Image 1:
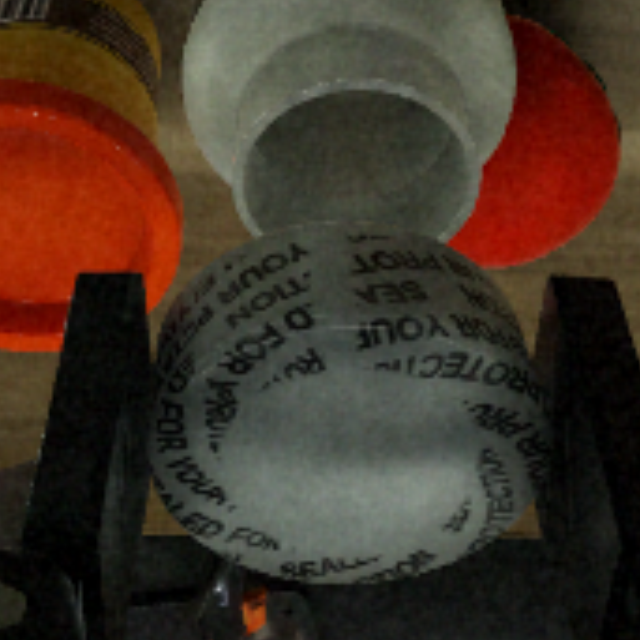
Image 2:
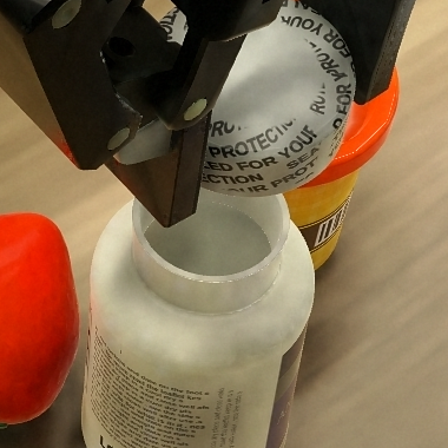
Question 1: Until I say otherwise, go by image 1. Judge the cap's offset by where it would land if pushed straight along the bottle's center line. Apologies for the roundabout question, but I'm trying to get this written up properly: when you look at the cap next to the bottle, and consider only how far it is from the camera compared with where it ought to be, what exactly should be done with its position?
Move it farther from the camera

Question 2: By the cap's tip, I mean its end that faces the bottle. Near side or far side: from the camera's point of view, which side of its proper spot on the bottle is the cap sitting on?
Near side

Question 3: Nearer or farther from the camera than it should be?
nearer

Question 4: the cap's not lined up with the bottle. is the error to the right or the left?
to the left

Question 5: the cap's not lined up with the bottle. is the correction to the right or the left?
to the right
